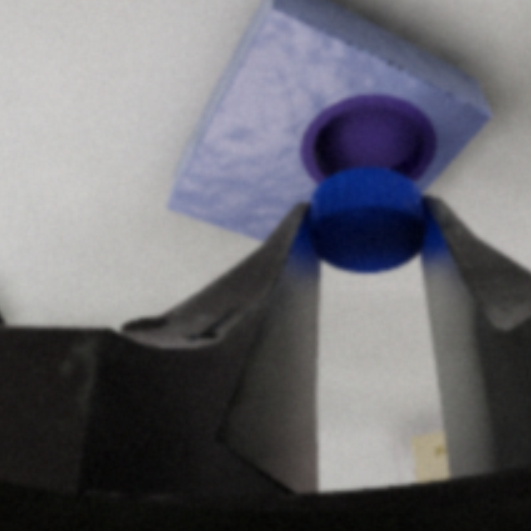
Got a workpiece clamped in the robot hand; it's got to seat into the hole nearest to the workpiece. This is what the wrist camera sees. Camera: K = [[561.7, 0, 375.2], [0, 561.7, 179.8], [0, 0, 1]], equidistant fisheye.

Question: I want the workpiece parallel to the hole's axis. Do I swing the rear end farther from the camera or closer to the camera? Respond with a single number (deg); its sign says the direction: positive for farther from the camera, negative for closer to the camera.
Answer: -4

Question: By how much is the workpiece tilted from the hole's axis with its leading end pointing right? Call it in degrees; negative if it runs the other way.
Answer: +4
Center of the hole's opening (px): (369, 150)
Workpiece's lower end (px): (367, 206)
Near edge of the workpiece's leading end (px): (360, 166)
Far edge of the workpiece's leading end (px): (372, 240)
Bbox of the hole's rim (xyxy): [313, 105, 424, 190]
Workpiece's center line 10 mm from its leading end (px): (368, 236)
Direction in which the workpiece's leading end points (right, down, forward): [-0.04, -0.73, 0.68]
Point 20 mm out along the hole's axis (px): (376, 197)
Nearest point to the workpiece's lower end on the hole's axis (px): (377, 204)
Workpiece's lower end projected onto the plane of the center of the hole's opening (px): (360, 152)
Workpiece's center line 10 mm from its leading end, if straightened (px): (370, 234)
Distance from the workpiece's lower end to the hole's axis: 3 mm
